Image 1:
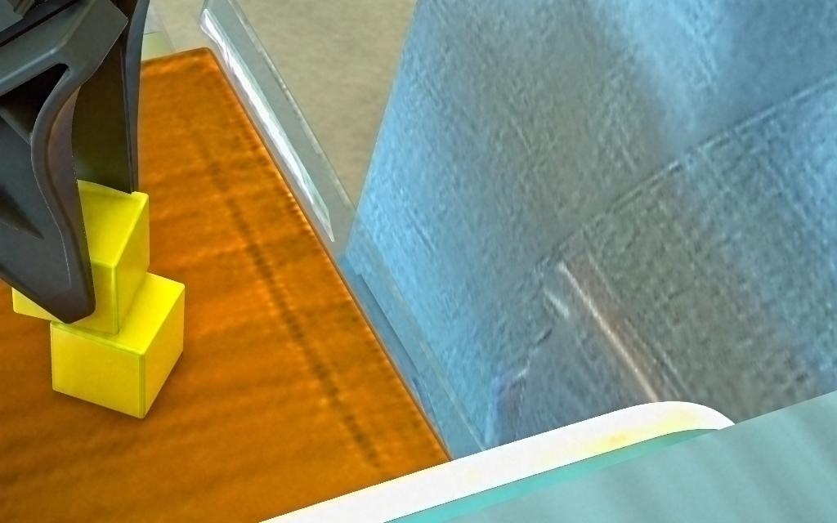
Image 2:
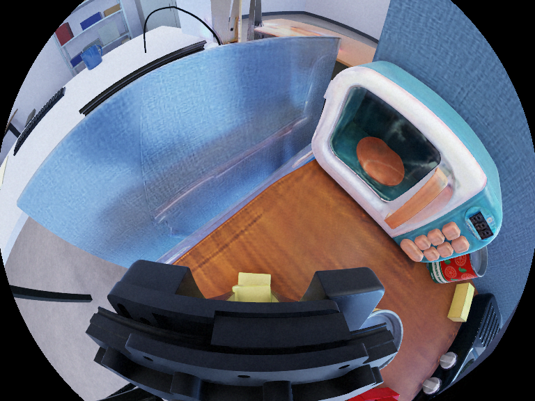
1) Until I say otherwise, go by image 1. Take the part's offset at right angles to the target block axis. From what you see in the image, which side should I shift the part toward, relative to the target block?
The right
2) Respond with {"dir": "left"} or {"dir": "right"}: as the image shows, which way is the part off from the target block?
{"dir": "left"}
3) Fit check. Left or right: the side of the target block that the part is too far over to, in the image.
Left
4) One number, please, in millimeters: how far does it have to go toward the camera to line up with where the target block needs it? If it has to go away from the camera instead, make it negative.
+5 mm
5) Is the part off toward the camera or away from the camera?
away from the camera
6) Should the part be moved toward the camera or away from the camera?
toward the camera
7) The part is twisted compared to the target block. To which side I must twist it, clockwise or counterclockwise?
Clockwise
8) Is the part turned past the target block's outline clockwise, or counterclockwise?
counterclockwise
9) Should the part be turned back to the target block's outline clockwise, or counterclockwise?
clockwise
